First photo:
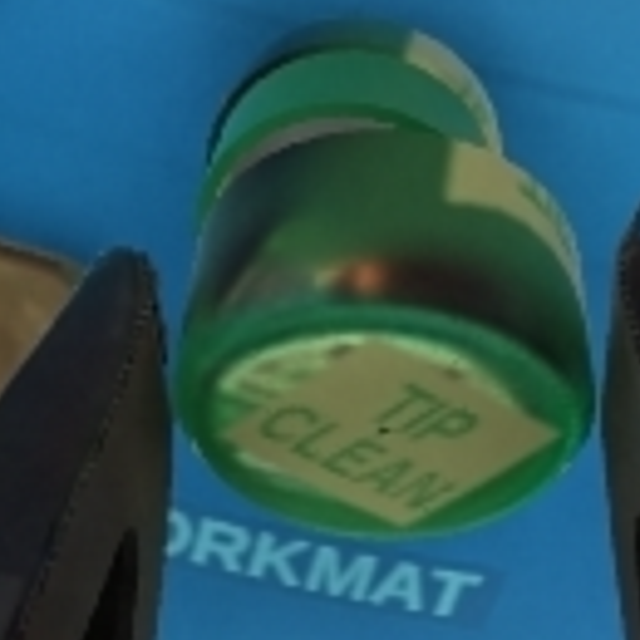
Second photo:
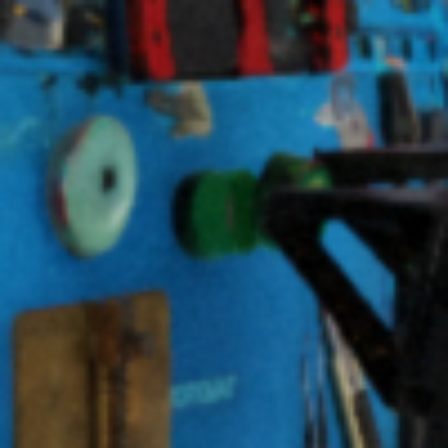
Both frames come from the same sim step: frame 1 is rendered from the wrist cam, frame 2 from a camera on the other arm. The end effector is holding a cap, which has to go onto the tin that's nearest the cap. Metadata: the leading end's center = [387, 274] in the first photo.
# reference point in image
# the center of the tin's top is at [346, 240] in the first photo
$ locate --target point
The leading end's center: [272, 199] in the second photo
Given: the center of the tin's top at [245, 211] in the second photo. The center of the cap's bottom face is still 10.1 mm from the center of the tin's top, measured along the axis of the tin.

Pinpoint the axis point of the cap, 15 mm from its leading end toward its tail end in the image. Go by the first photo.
[384, 411]
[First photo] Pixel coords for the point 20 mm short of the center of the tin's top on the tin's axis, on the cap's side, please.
[333, 355]
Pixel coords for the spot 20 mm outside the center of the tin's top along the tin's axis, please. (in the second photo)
[291, 207]
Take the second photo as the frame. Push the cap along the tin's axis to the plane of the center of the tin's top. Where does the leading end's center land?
[249, 201]
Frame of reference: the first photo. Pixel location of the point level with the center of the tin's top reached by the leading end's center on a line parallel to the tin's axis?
[390, 221]
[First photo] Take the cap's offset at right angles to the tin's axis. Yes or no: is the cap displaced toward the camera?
Yes
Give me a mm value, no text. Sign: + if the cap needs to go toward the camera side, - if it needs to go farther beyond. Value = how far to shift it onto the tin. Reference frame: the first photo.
-2.3
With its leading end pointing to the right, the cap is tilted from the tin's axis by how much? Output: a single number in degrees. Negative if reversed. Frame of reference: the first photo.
-1.5
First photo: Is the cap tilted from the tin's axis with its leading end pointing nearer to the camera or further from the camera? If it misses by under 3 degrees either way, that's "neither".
nearer
